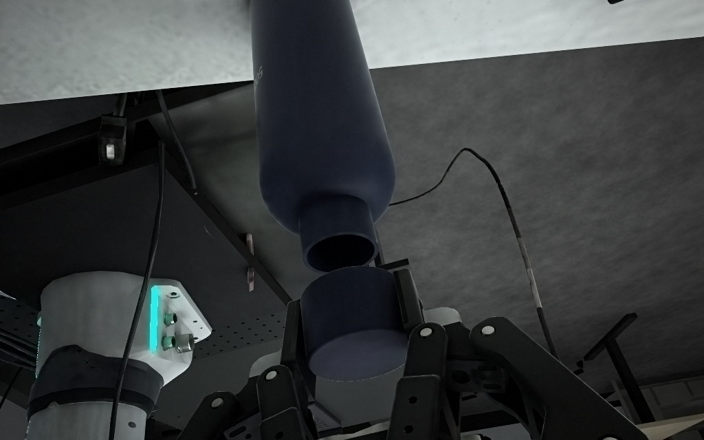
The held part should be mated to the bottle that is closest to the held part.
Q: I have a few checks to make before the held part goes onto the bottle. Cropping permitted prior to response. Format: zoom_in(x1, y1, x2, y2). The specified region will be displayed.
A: zoom_in(240, 120, 550, 430)
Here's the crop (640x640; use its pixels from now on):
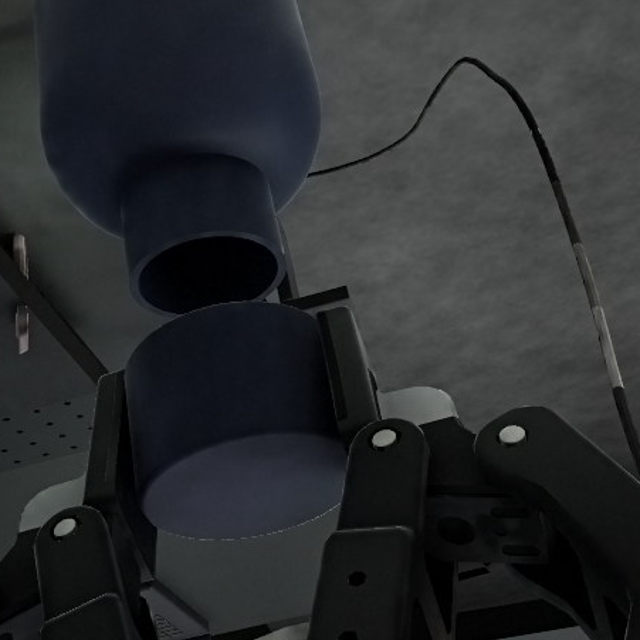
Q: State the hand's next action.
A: Tilt the held part's back end 4.5° away from the camera, pivoting on its leading end. Shift the held part 1 mm left and 14 mm away from the camera. Then push it straight on.
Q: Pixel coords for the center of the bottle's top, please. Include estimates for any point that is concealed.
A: (208, 277)
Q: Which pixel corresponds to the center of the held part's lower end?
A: (229, 362)
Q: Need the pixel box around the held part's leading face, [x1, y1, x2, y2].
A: [123, 298, 331, 417]
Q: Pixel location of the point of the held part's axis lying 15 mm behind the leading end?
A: (241, 428)
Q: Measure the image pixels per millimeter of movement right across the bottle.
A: 4.4
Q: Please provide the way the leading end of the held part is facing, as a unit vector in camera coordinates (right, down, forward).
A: [-0.16, -0.74, 0.65]
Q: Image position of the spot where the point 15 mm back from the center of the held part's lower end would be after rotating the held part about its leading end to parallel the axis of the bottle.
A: (240, 431)
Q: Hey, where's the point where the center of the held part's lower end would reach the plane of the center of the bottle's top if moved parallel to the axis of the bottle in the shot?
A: (208, 241)
